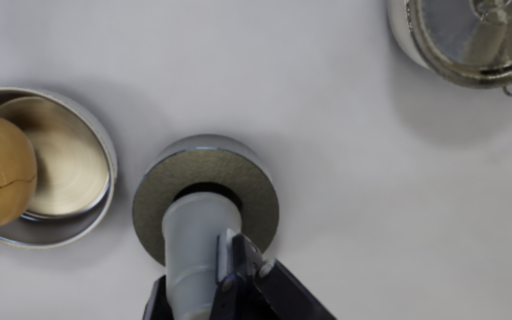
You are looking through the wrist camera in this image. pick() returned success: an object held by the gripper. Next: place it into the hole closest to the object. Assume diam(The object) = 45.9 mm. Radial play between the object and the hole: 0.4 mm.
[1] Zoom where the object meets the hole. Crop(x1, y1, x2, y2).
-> crop(150, 120, 350, 320)
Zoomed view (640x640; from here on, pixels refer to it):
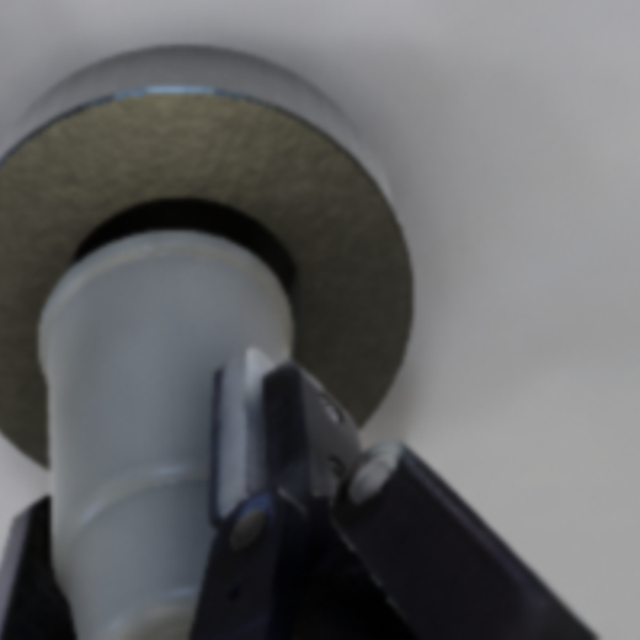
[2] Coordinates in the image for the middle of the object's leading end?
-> [167, 328]
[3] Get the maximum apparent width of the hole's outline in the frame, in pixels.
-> 247 px
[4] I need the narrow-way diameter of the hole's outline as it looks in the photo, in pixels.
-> 218 px
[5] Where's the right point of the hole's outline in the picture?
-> [304, 320]
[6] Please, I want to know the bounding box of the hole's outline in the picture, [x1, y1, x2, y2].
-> [57, 197, 304, 417]
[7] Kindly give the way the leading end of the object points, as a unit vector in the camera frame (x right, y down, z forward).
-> [-0.17, -0.50, 0.85]
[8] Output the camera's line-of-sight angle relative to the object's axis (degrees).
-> 39.6 degrees
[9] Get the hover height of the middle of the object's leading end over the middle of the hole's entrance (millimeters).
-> 6.9 mm
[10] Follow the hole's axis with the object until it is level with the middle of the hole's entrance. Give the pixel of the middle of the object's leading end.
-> [169, 311]
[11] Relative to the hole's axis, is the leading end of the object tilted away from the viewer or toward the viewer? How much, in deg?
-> toward, 10.5 degrees
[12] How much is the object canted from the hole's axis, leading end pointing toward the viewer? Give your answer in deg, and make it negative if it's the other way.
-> 10.5
